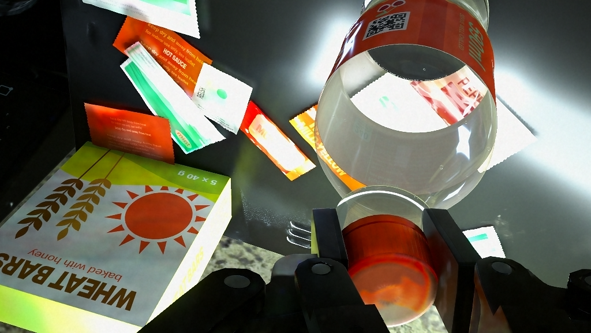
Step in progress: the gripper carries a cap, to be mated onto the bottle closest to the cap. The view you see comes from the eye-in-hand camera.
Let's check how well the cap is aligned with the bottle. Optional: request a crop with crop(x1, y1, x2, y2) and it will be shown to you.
crop(270, 120, 480, 330)
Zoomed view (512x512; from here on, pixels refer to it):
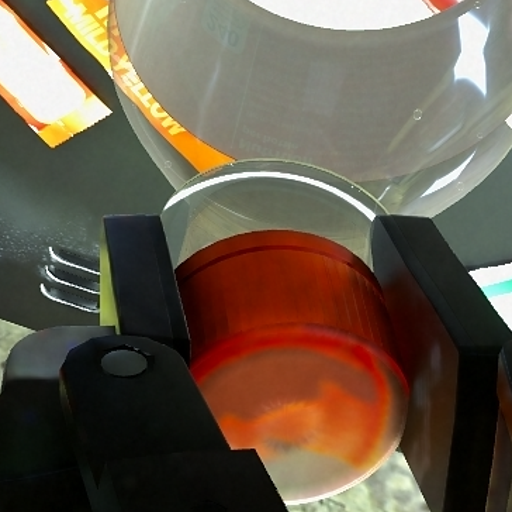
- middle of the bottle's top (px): (277, 264)
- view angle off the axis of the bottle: 44°
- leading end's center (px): (266, 324)
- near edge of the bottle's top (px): (295, 168)

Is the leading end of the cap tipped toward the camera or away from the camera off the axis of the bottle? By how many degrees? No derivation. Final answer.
away, 7°

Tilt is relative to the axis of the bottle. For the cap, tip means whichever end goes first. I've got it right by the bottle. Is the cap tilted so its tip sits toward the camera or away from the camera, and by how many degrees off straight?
Tip away from the camera, 7°

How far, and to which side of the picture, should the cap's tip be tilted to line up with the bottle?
14° to the right

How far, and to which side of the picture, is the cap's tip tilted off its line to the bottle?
14° to the left
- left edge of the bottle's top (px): (153, 240)
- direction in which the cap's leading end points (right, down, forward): [0.01, -0.53, 0.85]
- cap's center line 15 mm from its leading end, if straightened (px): (250, 418)
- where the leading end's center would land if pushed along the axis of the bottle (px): (276, 266)
